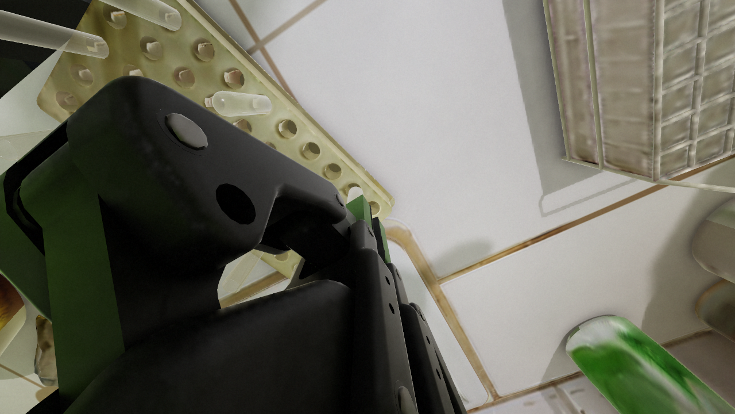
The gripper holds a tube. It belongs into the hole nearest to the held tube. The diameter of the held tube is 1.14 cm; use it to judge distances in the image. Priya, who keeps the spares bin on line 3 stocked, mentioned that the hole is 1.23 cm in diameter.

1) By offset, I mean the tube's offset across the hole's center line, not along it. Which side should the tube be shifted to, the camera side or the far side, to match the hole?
The camera side, 1.7 mm.
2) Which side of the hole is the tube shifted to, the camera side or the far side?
The far side, 1.7 mm.
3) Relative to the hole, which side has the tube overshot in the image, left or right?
Right
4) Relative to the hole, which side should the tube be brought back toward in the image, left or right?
Left
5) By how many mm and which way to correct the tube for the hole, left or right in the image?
1.9 mm left
